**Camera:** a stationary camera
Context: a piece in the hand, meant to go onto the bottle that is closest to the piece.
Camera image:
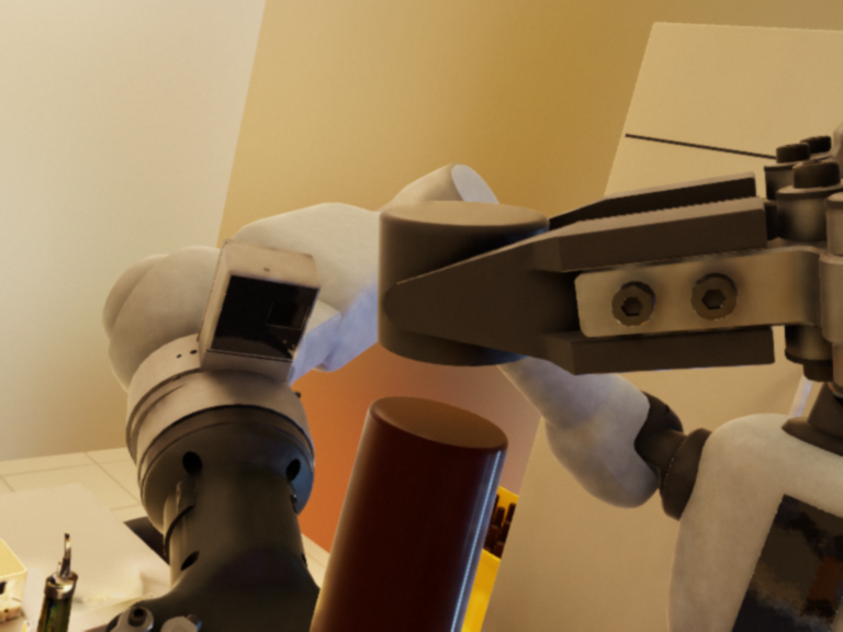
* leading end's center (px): (458, 337)
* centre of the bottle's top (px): (439, 420)
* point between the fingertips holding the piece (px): (417, 279)
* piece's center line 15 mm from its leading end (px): (461, 260)
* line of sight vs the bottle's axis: 73°
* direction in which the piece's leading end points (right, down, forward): [-0.03, 0.96, 0.29]
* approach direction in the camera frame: [-0.24, 0.96, 0.16]
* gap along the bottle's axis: 16.6 mm
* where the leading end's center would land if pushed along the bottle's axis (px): (437, 419)
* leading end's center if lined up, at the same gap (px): (461, 338)
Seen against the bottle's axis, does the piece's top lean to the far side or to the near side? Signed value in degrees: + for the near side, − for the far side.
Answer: 9
